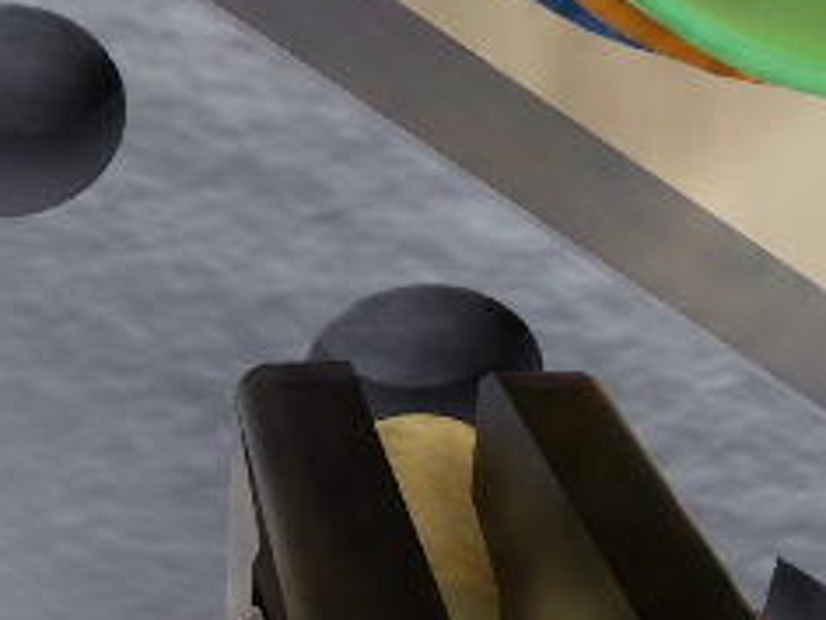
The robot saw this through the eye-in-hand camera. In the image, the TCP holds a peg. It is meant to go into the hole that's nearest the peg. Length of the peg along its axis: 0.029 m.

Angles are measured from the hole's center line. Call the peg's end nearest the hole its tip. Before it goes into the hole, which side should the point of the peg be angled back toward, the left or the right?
It should be angled back toward the right.
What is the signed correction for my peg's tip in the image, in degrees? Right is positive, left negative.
3°
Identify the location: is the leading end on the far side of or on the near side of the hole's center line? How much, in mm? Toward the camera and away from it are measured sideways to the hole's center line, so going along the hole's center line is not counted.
8.6 mm to the near side
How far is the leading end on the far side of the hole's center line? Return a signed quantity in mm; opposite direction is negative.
-8.6
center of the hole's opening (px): (422, 384)
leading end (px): (404, 493)
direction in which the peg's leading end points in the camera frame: [0.07, -0.47, 0.88]
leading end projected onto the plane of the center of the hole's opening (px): (405, 281)
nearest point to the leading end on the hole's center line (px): (423, 601)
